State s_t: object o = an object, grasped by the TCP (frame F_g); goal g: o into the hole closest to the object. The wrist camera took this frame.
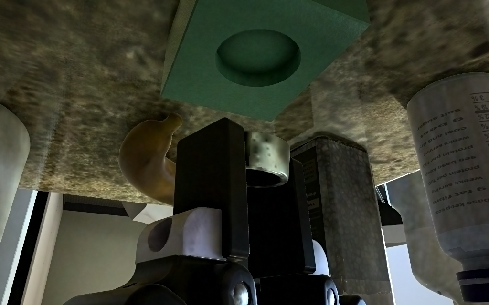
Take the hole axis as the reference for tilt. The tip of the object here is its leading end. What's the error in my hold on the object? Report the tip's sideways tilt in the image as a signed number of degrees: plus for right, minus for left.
6°
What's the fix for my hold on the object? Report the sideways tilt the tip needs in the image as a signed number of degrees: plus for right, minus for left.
-6°
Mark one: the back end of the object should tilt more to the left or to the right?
right
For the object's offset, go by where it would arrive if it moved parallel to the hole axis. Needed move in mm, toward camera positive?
4.5 mm
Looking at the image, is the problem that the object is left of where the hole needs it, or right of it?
It's left of it.
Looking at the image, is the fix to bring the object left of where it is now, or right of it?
The fix is to bring it right.
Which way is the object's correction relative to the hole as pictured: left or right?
Right
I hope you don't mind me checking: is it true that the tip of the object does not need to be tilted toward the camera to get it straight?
Yes
